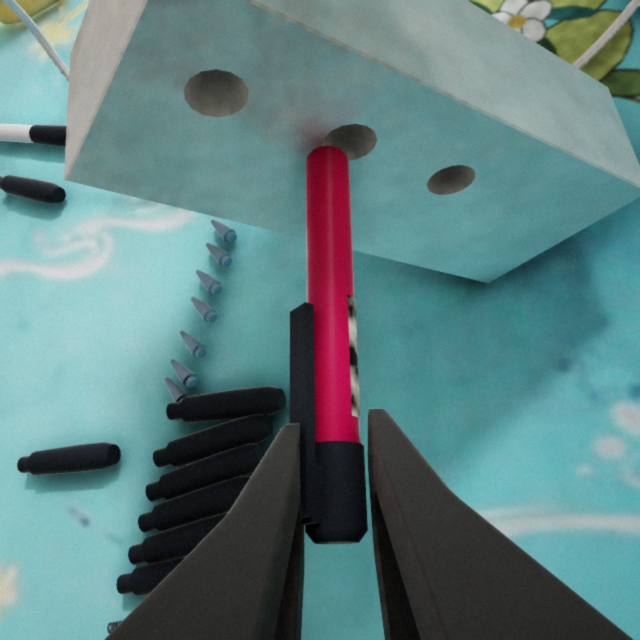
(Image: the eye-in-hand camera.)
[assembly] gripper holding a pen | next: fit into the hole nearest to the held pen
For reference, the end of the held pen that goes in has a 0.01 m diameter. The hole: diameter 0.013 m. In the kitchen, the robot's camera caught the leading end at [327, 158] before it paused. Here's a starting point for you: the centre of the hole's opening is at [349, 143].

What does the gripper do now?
Swing the pen's back end 6.1 deg to the right, pivoting on its leading end. Shift the pen 5.7 mm to the right. Then guide it straight in.
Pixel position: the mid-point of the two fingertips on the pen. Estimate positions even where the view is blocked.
[334, 440]
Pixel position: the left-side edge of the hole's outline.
[322, 148]
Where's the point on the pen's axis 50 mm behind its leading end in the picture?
[332, 361]
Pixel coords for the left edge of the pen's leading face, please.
[305, 160]
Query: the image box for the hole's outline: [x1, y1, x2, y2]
[322, 124, 376, 161]
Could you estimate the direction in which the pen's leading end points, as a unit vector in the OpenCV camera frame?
[-0.02, -0.92, 0.40]
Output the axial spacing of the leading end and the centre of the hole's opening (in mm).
2.3 mm
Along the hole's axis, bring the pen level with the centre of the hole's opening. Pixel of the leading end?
[325, 150]
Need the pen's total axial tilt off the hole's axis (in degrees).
6.2 deg
